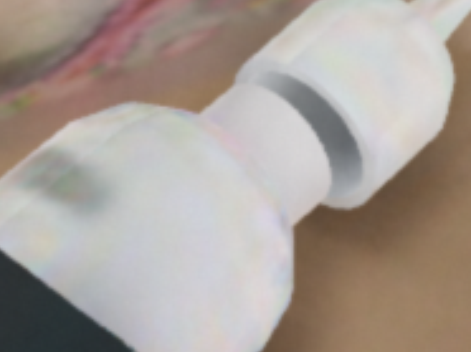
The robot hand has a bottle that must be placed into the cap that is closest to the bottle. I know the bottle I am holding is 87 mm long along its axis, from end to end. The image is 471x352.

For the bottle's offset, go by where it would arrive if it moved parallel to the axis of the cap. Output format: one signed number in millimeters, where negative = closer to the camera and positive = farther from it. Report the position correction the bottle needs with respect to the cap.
1
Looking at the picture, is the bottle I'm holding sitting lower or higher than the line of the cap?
higher
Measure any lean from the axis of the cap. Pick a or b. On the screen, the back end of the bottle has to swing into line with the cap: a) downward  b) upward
a
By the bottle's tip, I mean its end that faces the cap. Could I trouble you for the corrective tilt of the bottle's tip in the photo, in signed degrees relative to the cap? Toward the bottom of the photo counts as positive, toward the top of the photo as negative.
-2°
